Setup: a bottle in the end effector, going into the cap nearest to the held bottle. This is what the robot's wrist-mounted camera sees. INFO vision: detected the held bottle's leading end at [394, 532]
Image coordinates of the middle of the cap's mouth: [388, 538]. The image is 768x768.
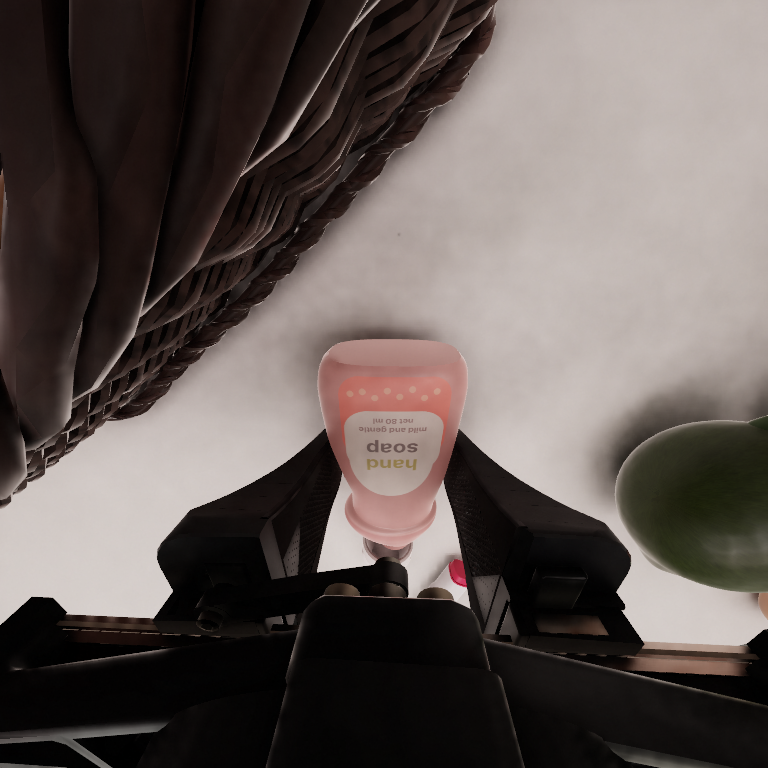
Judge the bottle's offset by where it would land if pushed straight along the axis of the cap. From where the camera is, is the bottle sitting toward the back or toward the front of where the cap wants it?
back

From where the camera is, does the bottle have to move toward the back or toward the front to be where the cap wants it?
front

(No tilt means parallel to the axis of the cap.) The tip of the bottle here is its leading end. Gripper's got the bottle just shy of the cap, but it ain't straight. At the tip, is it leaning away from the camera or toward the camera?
Away

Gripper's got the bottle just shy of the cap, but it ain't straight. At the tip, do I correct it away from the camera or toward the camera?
Toward

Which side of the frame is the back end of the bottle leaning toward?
Left

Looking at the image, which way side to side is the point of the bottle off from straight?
Right

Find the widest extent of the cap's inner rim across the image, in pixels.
44 px

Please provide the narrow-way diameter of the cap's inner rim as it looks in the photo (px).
39 px

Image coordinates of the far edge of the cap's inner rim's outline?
[391, 520]

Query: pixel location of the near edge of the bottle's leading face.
[391, 549]

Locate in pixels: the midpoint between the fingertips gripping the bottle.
[392, 439]

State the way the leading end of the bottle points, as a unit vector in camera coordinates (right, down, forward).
[-0.01, 0.87, 0.48]

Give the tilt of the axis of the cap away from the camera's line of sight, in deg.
39 deg

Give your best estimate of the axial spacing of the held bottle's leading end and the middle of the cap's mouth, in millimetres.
3 mm

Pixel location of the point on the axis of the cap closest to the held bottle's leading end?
[388, 534]

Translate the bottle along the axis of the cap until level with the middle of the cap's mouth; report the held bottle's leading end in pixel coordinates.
[393, 536]

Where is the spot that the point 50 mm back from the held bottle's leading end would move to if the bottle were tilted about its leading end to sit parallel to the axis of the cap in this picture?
[407, 459]
